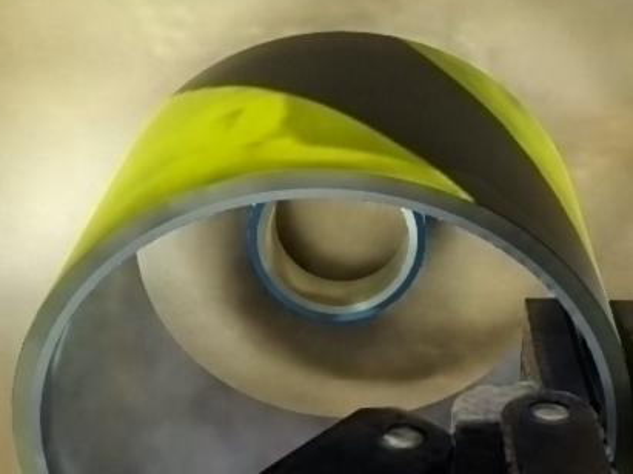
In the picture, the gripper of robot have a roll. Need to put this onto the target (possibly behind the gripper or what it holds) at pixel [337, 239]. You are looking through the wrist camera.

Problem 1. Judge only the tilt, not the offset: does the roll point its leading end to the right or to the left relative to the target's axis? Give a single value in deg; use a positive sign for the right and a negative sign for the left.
-2

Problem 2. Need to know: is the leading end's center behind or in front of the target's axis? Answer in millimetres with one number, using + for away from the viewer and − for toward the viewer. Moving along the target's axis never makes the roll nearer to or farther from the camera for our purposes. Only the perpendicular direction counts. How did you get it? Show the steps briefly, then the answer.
Leading end at (348, 249), target at (337, 239)
Gap along the axis ≈ 8.0 mm
Pushed straight on, it lands at (350, 235)
Its miss has a component of 6.1 px toward the viewer
Scale that way ≈ 4.88 px/mm
Offset = 6.1 / 4.88 = 1.2 mm
Answer: -1.2

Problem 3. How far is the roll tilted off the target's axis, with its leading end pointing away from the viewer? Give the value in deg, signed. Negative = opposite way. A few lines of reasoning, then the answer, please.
Leading end at (348, 249)
30 mm back along its center line: (337, 347)
If it were straight, that would be at (336, 317)
The difference has a component of 31.1 px away from the viewer
At about 5.86 px/mm, that's 31.1 / 5.86 = 5.3 mm
Its back end leans asin(5.3 / 30) = 10° that way, so its leading end points toward the viewer
Answer: -10

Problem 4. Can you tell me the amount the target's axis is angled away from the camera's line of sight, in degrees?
20
